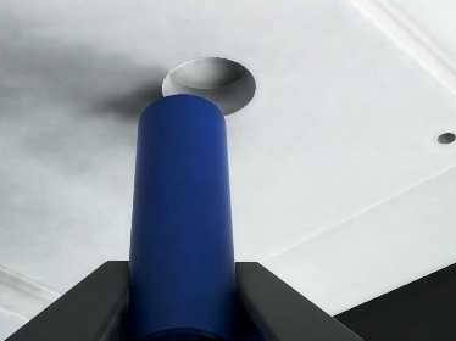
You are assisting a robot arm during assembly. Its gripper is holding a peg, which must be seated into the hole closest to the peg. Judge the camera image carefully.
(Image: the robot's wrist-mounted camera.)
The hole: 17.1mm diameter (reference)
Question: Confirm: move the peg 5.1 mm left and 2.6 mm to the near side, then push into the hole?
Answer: No. That move goes the wrong way. Tilt the peg's back end 11° to the far side, pivoting on its leading end. Shift the peg 5.1 mm right and 2.6 mm to the near side. Then guide it straight in.
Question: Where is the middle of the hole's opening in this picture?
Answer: [209, 89]
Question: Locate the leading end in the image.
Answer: [182, 126]
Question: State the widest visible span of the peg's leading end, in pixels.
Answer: 88 px
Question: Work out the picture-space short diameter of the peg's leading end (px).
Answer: 67 px
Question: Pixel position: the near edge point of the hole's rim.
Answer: [208, 57]
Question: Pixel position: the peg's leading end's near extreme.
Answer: [180, 92]
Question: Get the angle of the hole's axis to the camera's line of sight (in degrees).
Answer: 50°
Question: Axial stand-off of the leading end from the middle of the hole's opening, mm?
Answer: 6.5 mm
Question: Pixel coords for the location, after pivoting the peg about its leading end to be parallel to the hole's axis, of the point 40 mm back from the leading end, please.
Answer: [185, 340]
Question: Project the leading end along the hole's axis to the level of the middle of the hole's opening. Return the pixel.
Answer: [181, 99]
